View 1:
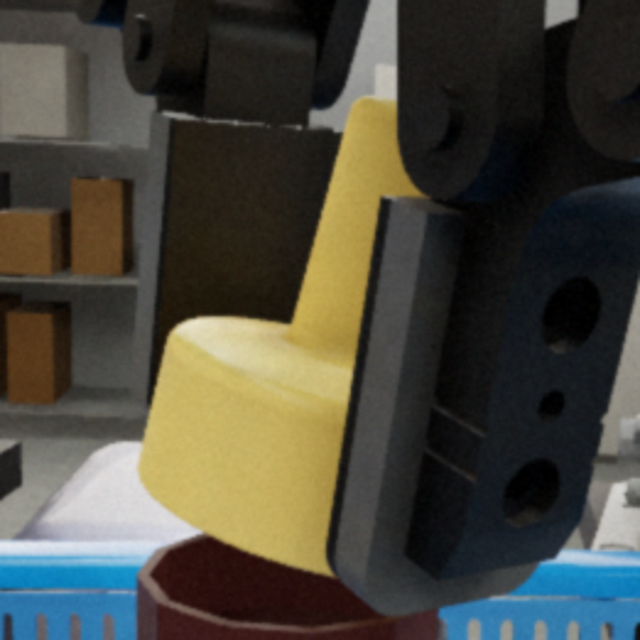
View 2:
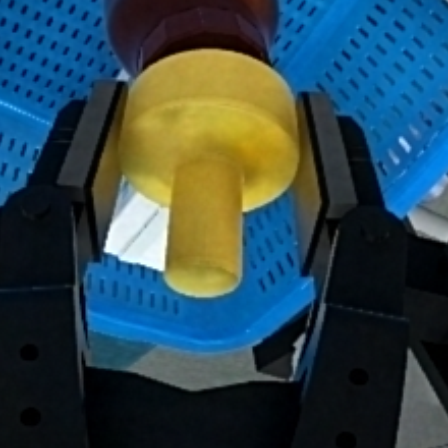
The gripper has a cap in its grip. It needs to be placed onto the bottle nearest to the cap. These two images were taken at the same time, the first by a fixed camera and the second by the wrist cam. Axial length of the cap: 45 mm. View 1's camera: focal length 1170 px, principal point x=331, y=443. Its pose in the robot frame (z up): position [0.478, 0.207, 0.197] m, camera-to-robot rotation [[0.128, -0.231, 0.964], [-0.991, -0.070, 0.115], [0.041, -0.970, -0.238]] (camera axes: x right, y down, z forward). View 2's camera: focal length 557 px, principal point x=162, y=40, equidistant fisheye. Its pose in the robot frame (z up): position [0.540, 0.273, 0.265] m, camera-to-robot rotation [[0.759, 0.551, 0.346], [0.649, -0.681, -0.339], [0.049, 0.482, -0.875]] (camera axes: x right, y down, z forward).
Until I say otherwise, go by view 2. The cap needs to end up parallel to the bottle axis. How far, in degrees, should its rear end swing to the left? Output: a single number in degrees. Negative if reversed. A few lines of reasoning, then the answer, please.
Leading end at x=210, y=113
30 mm back along its center line: x=205, y=219
If it were straight, that would be at x=228, y=203
The difference has a component of 25.9 px to the left
At about 5.02 px/mm, that's 25.9 / 5.02 = 5.2 mm
Its rear end leans asin(5.2 / 30) = 10° that way, so its leading end points to the right
Final answer: -10
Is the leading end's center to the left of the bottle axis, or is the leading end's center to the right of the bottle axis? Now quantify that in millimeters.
0.6 mm left
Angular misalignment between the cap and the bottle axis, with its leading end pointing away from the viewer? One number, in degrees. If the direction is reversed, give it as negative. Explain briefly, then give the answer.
If it were straight, the cap would be seen about 37° from end-on
It's seen about 46° from end-on
Its rear end leans 46 - 37 = 9° away from the viewer, so its leading end points toward the viewer
Final answer: -9
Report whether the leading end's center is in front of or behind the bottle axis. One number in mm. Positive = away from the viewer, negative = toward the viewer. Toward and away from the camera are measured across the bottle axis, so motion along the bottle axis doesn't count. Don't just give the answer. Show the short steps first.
View 2: leading end at x=210, y=113, bottle at x=207, y=87
View 1: leading end at x=312, y=507, bottle at x=291, y=572
Let g be the gap along the axis, d the offset away from view 2's camera, and s the offset to the right in view 2
s ≈ -0.6 mm
In view 2 it looks 6.2 mm out along the axis: 0.57 g + 0.82 d = 6.2
In view 1 it looks 7.4 mm out along the axis: 0.94 g + 0.24 d + 0.25 s = 7.4
Solving: g = 7.4 mm, d = 2.4 mm
Final answer: 2.4
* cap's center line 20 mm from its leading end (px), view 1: x=359, y=338
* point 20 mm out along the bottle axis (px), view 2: x=218, y=138
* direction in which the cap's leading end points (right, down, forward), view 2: [0.09, -0.62, 0.78]
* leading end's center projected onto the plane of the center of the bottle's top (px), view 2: x=207, y=96
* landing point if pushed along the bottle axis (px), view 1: x=310, y=569
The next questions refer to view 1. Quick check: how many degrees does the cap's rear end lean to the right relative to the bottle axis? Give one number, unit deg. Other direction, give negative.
13
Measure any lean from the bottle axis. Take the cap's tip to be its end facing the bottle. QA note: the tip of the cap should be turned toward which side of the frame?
Right
